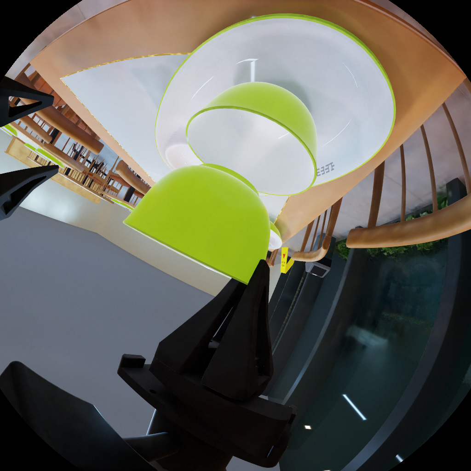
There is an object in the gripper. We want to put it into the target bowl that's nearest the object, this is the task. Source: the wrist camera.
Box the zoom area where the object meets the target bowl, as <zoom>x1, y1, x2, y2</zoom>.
<zoom>120, 30, 390, 300</zoom>
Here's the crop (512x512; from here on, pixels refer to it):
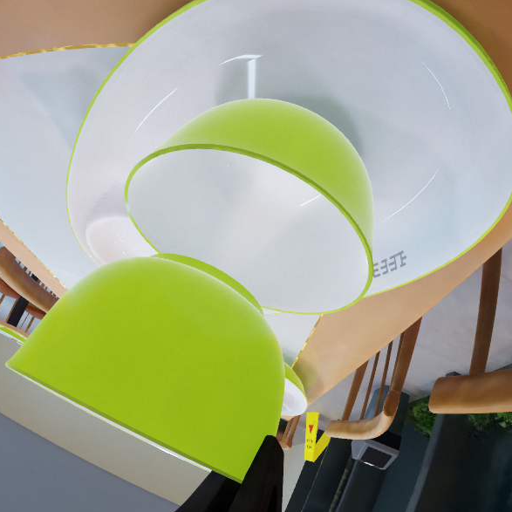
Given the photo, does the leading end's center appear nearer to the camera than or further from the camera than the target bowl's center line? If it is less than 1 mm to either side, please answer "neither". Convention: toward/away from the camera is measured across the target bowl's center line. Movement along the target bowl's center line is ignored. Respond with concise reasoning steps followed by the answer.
Leading end at (201, 297), target bowl at (241, 247)
Gap along the axis ≈ 24.4 mm
Pushed straight in, it lands at (222, 253)
Its miss has a component of 14.4 px further from the camera
Scale that way ≈ 1.07 px/mm
Offset = 14.4 / 1.07 = 13.5 mm
Answer: Further
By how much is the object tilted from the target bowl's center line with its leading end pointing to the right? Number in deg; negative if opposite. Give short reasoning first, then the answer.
Leading end at (201, 297)
50 mm back along its center line: (148, 398)
If it were straight, that would be at (153, 401)
The difference has a component of 5.3 px to the left
At about 2.42 px/mm, that's 5.3 / 2.42 = 2.2 mm
Its rear end leans asin(2.2 / 50) = 3° that way, so its leading end points to the right
Answer: 3
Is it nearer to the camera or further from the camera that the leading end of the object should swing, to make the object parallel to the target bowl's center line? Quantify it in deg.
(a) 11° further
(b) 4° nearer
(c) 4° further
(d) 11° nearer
b
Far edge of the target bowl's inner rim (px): (218, 290)
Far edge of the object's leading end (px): (191, 319)
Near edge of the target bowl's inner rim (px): (283, 170)
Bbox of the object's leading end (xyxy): [140, 252, 265, 334]
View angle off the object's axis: 66°
